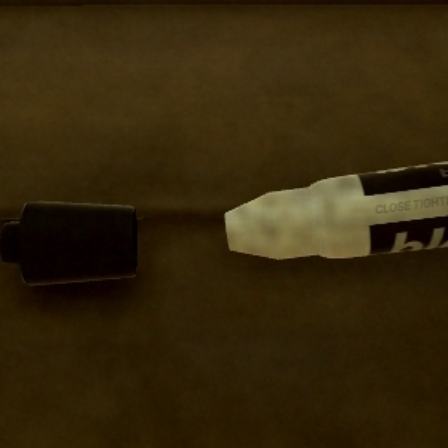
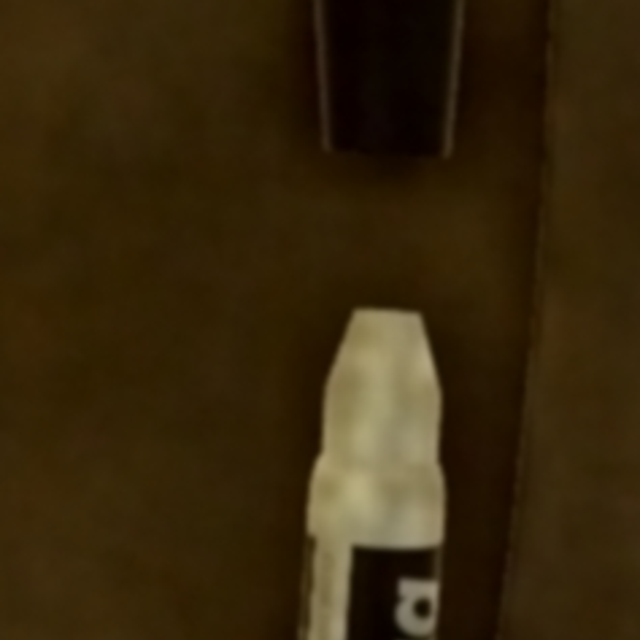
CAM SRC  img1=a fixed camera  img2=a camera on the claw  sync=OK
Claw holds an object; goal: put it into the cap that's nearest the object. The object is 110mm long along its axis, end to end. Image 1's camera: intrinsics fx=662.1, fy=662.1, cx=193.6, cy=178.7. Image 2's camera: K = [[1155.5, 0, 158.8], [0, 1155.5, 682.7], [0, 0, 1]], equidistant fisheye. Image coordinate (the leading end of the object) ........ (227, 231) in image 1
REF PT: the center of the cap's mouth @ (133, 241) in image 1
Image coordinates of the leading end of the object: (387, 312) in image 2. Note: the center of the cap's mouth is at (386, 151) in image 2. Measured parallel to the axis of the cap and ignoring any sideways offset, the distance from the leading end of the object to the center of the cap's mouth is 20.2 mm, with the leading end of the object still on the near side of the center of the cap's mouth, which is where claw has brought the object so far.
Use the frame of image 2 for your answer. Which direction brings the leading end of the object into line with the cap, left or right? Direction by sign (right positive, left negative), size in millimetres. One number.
-0.6

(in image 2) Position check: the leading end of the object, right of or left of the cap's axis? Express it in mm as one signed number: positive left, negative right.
-0.6

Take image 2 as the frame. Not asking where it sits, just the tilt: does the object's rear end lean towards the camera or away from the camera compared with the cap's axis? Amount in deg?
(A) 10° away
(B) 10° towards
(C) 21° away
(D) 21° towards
B

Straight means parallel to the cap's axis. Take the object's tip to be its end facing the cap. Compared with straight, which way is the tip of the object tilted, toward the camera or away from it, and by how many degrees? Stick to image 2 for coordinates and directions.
Away from the camera, 10°

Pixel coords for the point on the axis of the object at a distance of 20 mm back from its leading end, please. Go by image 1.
(320, 219)

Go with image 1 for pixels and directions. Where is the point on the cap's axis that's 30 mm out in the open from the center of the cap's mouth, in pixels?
(272, 239)

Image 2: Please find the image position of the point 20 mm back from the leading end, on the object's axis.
(378, 469)

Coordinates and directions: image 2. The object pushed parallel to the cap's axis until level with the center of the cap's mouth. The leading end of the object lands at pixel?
(392, 151)

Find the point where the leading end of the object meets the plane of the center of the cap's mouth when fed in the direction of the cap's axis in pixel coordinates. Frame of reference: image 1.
(133, 233)
